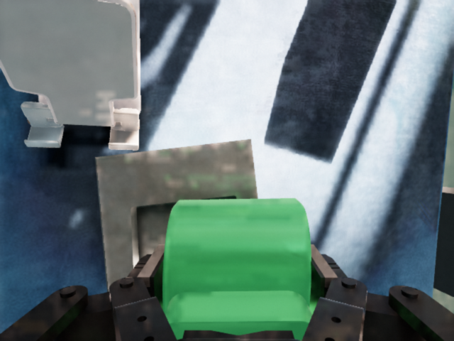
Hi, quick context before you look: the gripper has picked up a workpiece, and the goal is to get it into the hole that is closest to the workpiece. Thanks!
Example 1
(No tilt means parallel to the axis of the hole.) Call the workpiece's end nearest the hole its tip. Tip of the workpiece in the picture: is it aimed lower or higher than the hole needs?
higher

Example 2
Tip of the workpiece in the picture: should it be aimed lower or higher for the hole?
lower

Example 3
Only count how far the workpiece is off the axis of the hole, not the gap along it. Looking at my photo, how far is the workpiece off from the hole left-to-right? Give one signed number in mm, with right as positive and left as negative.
+30 mm

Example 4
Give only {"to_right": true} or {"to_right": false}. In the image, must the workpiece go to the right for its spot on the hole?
{"to_right": false}

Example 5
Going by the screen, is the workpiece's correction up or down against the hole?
The correction is down on the screen.

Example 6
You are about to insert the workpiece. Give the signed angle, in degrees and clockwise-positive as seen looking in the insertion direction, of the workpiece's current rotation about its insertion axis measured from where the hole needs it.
+5.5°
